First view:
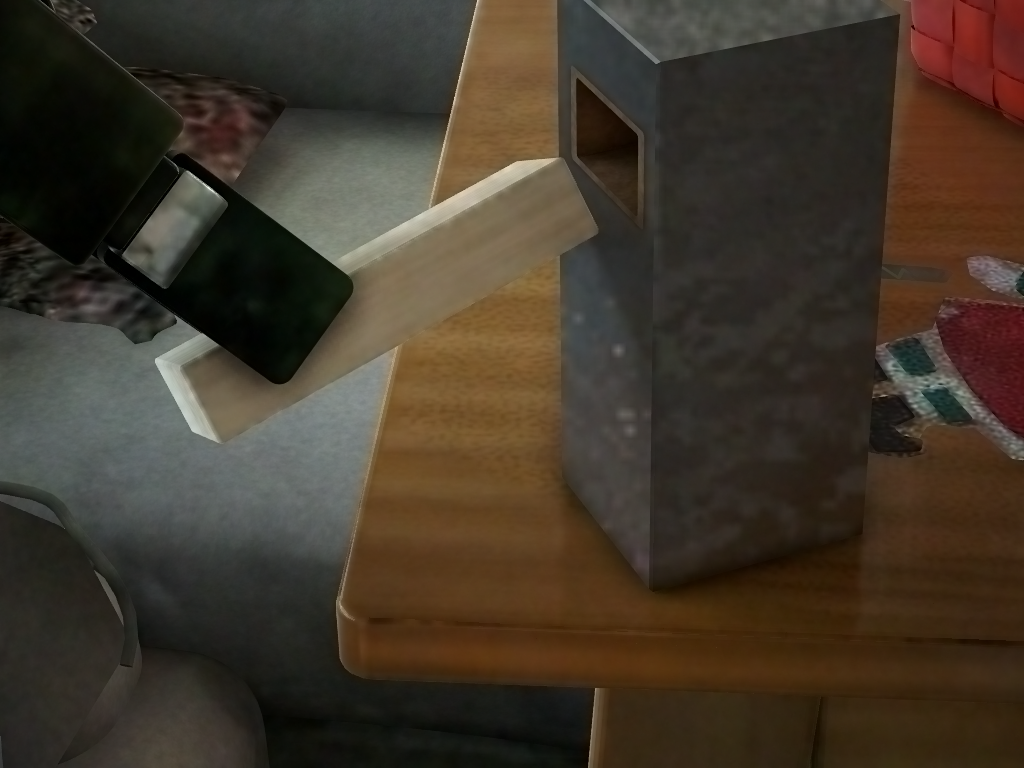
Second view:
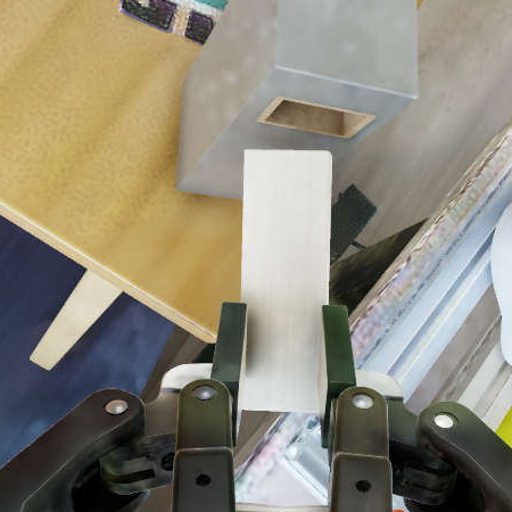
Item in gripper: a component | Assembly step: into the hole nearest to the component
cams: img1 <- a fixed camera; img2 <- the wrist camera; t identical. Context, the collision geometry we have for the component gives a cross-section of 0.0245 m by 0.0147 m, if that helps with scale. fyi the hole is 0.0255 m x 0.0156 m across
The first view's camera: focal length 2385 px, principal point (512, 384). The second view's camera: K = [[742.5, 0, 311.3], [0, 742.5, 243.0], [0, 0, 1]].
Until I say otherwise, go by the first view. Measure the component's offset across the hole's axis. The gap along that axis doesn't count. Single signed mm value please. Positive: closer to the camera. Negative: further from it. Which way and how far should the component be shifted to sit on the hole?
8.2
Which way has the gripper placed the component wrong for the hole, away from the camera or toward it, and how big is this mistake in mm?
Away from the camera, 8.2 mm.
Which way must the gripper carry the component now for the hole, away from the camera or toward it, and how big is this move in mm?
Toward the camera, 8.2 mm.
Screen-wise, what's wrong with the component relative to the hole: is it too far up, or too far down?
It's too far down on the screen.
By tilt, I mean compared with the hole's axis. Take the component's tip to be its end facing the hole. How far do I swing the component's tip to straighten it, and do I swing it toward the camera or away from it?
2°, away from the camera
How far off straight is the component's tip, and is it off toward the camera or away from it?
2°, toward the camera
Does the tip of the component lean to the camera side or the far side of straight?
It leans to the camera side, by 2°.
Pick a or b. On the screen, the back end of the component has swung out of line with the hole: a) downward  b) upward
a
